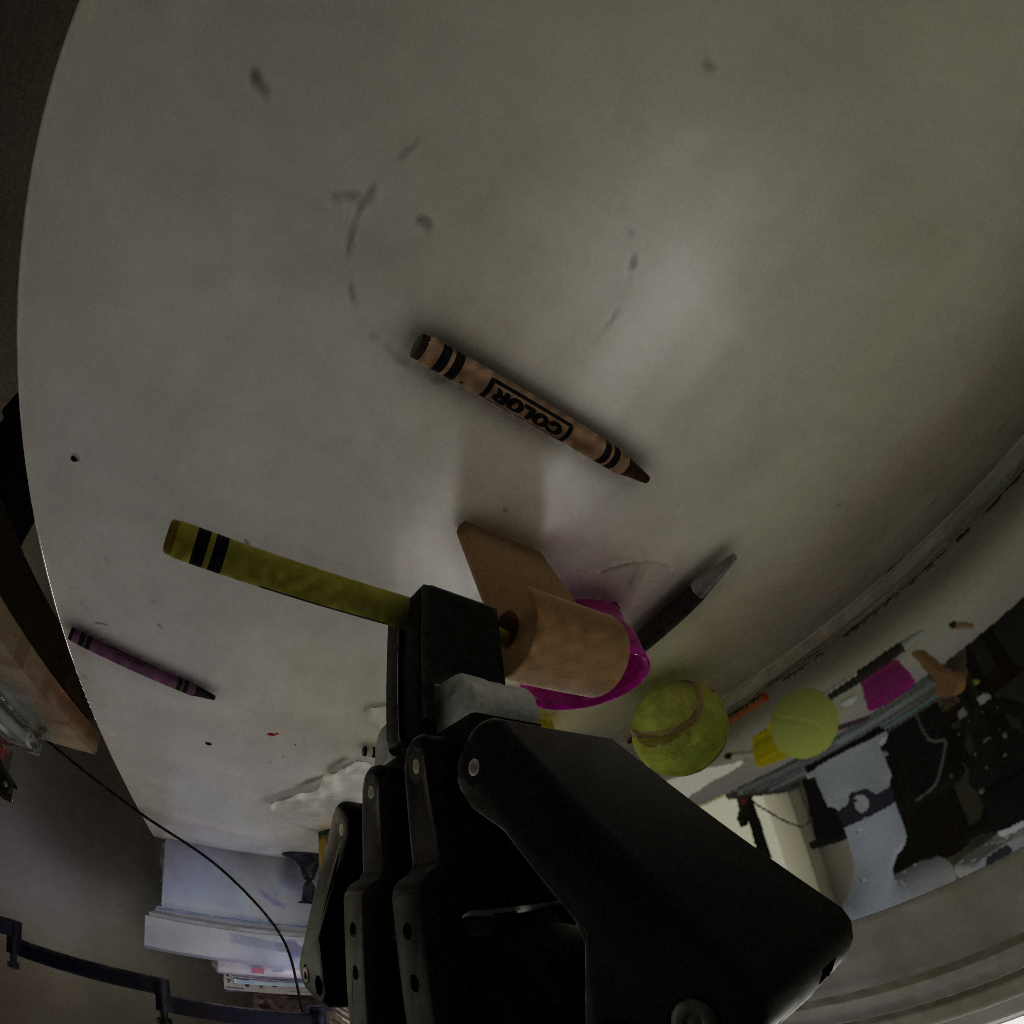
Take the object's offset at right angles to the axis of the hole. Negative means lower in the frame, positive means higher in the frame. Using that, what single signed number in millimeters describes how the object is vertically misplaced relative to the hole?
-2.3 mm
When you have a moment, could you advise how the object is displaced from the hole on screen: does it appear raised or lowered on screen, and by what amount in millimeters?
Lowered, 2.3 mm
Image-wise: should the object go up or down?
Up
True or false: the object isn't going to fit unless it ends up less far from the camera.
False
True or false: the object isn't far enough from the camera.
True
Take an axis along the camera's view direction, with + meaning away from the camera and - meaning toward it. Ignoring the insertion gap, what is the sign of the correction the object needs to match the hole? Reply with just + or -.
+
